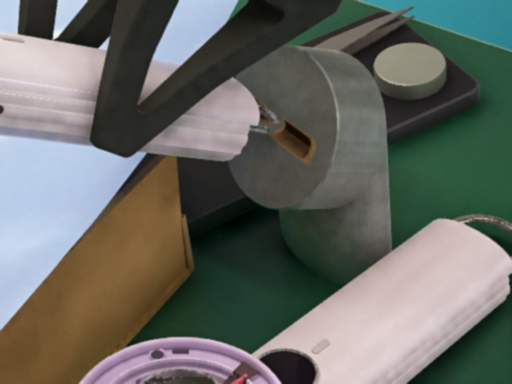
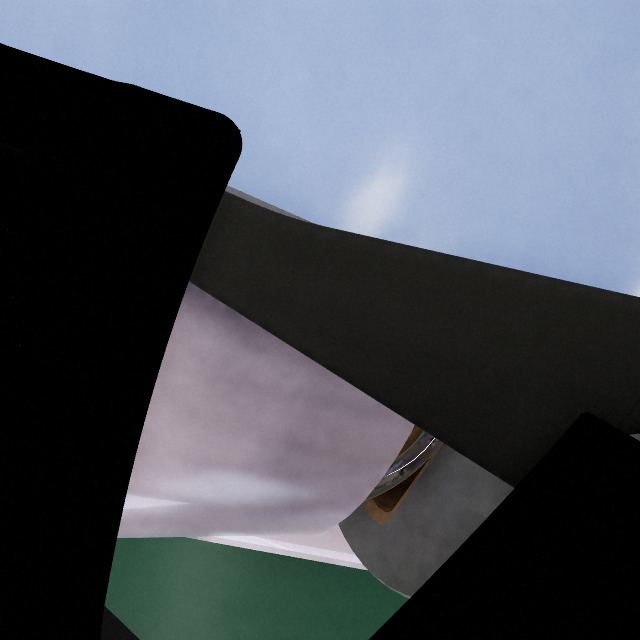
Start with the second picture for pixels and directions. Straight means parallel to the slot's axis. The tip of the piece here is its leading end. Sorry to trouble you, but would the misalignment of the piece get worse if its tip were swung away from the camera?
Yes

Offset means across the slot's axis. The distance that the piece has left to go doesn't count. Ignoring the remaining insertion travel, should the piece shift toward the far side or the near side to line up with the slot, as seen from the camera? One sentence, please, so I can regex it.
It should shift toward the far side.

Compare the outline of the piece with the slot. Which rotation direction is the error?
Counterclockwise

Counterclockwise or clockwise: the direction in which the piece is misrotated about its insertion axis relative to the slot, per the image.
counterclockwise
